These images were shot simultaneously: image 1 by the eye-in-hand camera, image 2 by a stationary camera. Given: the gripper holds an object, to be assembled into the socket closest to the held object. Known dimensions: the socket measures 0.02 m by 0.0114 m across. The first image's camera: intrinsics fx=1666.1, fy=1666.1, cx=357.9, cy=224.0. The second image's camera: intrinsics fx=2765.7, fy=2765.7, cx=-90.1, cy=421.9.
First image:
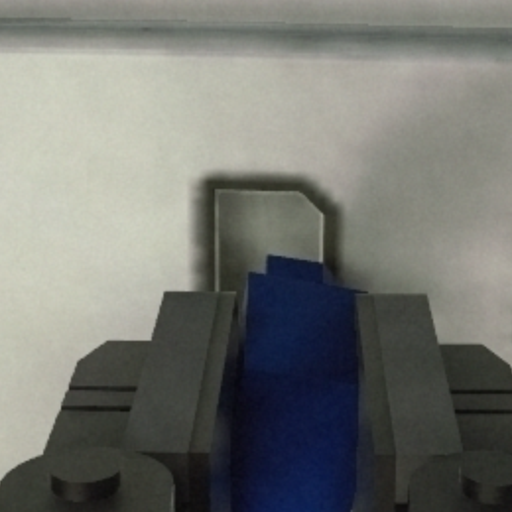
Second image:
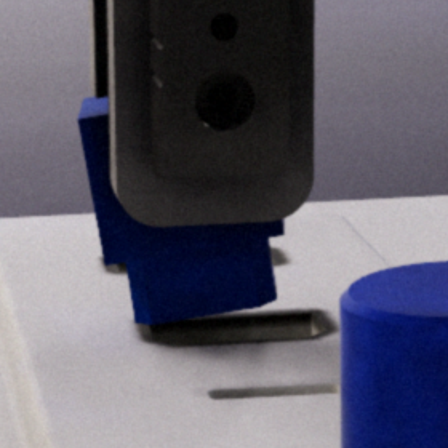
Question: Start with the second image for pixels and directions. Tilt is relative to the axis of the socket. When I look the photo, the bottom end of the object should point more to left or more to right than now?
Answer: left
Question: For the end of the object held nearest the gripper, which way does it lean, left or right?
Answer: left
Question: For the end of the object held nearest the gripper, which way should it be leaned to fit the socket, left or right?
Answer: right
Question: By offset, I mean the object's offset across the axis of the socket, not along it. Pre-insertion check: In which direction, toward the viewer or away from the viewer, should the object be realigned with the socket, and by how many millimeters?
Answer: Away from the viewer, 3 mm
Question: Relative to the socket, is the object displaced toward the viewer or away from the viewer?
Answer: Toward the viewer
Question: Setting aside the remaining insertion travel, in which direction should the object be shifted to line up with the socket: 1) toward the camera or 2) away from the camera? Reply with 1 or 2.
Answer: 2
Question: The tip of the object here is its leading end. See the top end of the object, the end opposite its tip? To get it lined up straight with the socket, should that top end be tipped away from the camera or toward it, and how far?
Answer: Away from the camera, 2 degrees.
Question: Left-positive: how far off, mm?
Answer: 4 mm
